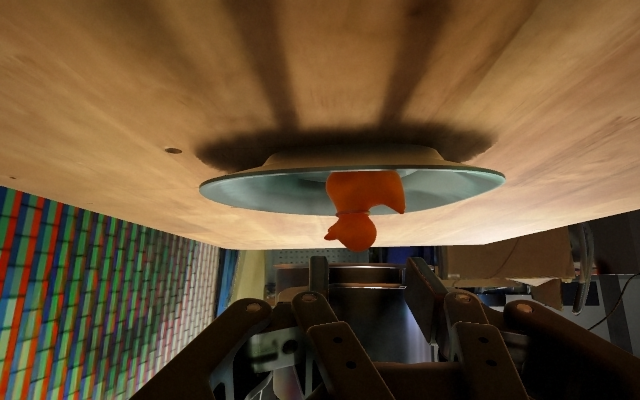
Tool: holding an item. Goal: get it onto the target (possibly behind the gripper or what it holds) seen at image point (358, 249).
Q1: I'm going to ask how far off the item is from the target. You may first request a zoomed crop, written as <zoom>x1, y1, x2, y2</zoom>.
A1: <zoom>210, 120, 490, 400</zoom>
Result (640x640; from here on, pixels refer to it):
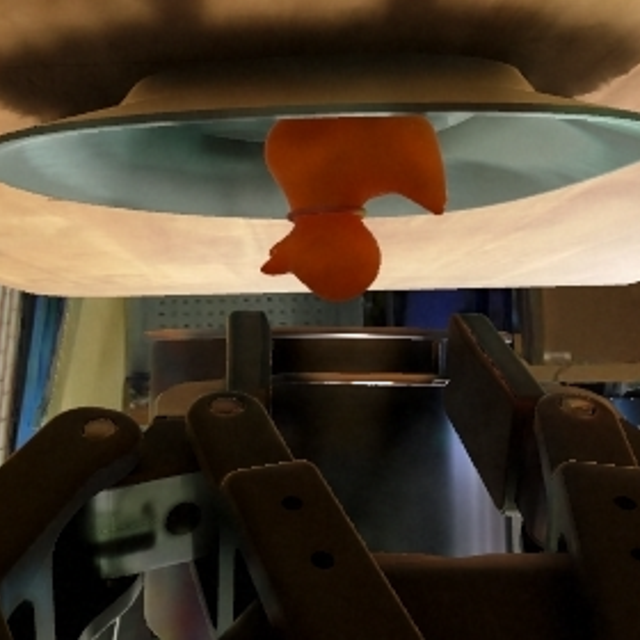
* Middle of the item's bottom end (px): (323, 333)
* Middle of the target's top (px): (338, 296)
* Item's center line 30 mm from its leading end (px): (325, 452)
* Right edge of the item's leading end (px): (510, 333)
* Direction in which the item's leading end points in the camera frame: [0.00, -0.98, 0.22]
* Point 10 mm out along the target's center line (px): (340, 335)
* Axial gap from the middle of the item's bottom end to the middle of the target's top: 9.6 mm
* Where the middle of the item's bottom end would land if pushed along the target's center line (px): (322, 297)

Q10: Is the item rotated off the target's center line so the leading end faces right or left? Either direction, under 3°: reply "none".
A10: none
